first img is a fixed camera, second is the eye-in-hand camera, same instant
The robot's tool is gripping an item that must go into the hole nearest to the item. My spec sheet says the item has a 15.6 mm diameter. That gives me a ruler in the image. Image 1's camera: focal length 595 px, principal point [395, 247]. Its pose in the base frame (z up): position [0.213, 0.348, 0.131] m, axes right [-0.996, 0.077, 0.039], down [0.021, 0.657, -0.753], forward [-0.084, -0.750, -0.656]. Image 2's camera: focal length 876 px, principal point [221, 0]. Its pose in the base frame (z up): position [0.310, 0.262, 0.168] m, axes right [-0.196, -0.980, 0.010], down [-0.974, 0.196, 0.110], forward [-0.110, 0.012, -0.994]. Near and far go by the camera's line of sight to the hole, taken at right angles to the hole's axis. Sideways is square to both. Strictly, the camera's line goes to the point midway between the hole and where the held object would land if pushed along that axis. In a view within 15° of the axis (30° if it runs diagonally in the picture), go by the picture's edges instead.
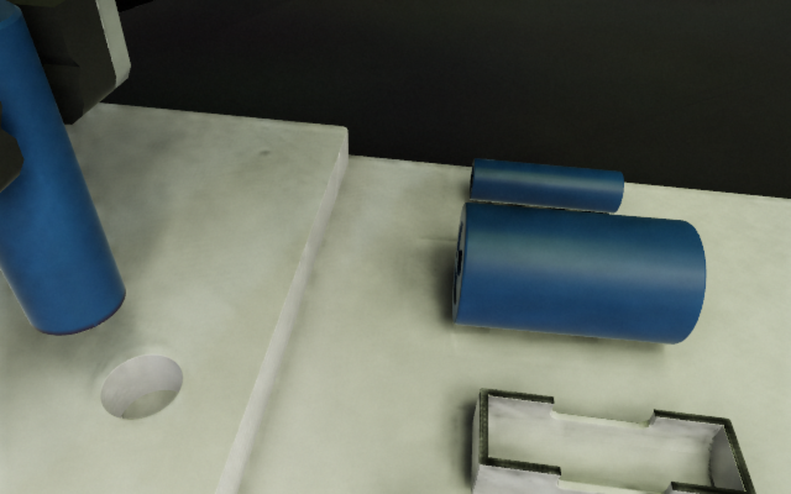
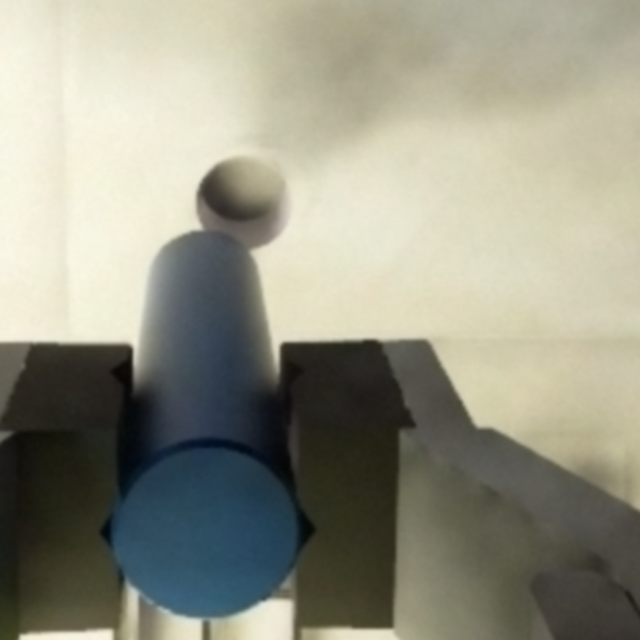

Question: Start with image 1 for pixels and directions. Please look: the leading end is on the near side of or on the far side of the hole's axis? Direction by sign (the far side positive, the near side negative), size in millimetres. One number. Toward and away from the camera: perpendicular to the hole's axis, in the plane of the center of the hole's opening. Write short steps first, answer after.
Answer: Image 1: leading end at [79, 303], hole at [142, 384]
Image 2: leading end at [203, 284], hole at [244, 203]
Let g be the gap along the axis, d the offset away from image 1's camera, and s the offset to the right in image 1
s ≈ -4.6 mm
In image 1 it looks 17.3 mm out along the axis: 0.65 g + 0.76 d + 0.02 s = 17.3
In image 2 it looks 10.2 mm out along the axis: 0.33 g - 0.55 d + 0.77 s = 10.2
Solving: g = 32.9 mm, d = -5.2 mm
So: -5.2
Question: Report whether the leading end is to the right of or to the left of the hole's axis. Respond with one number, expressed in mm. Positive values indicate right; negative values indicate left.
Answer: -4.6
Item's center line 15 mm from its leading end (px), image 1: [48, 236]
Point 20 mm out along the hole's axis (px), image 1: [117, 323]
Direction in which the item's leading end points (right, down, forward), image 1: [-0.02, 0.77, 0.64]
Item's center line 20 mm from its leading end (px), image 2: [204, 356]
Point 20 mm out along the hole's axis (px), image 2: [249, 248]
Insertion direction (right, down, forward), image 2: [-0.01, -0.11, 0.99]
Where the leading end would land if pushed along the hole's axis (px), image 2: [205, 202]
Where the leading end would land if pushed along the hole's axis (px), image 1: [127, 411]
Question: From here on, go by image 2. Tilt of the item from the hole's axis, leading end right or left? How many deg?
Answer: 1° left
